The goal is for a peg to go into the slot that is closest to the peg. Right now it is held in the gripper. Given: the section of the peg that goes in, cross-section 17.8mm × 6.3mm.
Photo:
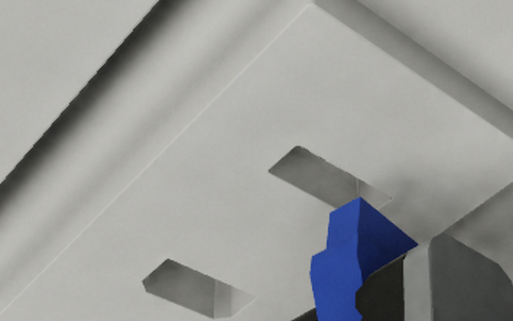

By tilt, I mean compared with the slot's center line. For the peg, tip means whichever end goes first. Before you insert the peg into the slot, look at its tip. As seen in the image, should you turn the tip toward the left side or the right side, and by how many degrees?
The left side, 8 degrees

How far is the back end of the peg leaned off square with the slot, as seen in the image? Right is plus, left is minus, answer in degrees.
-8°

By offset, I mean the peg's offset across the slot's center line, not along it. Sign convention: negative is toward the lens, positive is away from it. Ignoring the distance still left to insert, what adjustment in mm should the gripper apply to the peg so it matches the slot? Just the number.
-1.0

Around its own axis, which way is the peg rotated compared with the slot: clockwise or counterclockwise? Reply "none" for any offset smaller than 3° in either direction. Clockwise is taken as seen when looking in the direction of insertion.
Clockwise

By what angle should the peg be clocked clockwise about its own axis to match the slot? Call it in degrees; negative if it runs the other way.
-7
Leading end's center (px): (382, 234)
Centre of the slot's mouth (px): (331, 185)
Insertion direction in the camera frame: [-0.08, -0.75, 0.65]
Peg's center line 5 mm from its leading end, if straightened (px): (385, 259)
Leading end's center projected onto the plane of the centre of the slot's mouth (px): (375, 185)
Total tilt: 8°
